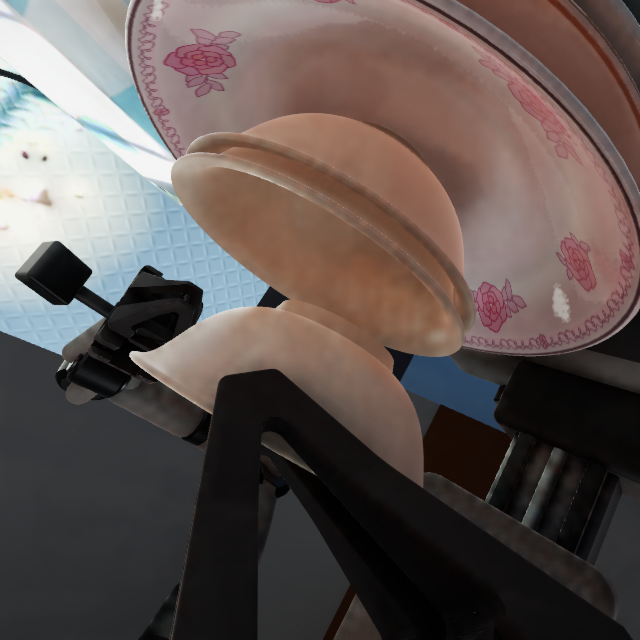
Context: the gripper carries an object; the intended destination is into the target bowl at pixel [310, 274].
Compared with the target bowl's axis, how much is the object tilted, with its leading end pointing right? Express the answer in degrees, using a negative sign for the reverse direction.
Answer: -1

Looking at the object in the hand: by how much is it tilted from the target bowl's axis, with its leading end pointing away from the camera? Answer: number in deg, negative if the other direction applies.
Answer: +4

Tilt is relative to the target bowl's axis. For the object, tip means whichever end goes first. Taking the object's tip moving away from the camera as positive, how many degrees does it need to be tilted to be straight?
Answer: -4°

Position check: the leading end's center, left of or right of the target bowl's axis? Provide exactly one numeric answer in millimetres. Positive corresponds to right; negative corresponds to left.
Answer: +19.8

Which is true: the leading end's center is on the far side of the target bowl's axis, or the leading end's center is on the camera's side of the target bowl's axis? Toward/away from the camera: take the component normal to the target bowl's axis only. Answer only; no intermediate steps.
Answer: Far side

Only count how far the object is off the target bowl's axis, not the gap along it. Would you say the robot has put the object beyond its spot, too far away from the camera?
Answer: Yes

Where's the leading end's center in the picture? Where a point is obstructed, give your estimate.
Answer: (336, 335)

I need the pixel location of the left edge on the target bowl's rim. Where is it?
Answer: (184, 199)

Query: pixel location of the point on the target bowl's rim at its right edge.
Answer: (436, 348)

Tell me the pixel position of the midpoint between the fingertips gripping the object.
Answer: (245, 383)

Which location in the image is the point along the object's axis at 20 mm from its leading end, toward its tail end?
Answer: (311, 380)

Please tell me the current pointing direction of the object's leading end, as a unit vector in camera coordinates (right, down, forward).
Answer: [0.48, -0.84, 0.26]

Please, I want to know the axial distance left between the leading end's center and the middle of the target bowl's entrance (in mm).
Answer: 12.9

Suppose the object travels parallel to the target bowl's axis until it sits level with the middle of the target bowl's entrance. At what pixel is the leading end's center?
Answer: (352, 306)
